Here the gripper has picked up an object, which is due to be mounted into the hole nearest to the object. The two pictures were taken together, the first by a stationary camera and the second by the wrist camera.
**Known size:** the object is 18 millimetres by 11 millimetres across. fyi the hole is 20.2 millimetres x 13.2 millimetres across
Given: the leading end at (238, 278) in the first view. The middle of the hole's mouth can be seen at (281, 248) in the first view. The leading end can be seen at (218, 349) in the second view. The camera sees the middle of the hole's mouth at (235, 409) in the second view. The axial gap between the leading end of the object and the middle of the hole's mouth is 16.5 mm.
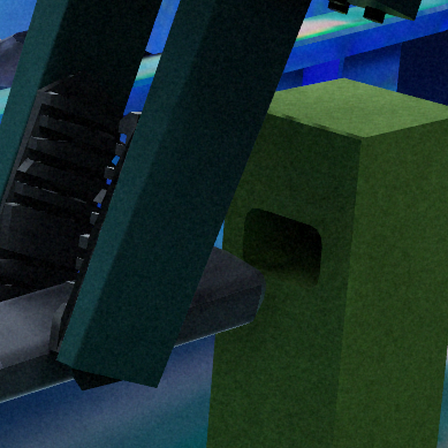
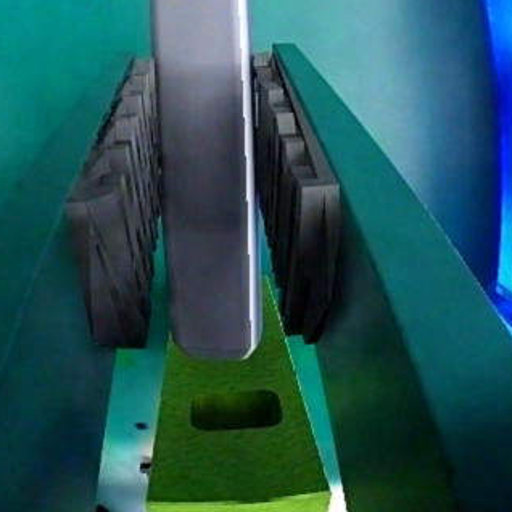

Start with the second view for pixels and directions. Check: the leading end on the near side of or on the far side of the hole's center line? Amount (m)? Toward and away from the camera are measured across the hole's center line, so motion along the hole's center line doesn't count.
far side, 0.002 m

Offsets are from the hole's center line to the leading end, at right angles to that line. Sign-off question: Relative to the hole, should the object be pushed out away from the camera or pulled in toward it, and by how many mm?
In toward the camera, 2 mm

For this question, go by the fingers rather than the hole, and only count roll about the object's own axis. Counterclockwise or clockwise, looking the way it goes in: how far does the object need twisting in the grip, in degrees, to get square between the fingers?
counterclockwise, 10 degrees

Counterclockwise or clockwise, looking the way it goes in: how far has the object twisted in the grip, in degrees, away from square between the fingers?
clockwise, 10 degrees

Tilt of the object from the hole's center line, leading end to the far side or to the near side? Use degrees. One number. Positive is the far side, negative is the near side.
-1

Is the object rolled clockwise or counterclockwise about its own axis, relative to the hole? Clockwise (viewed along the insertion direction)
clockwise

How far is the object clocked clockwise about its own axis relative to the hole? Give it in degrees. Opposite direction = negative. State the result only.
11
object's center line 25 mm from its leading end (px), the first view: (149, 305)
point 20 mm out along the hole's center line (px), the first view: (214, 266)
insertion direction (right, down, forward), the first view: [0.69, -0.16, 0.70]
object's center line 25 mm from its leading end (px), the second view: (212, 241)
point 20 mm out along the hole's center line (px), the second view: (233, 340)
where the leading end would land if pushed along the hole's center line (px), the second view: (221, 404)
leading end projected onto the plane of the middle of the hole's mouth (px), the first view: (293, 263)

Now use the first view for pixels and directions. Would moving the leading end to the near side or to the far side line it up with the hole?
far side

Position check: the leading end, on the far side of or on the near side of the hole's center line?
near side
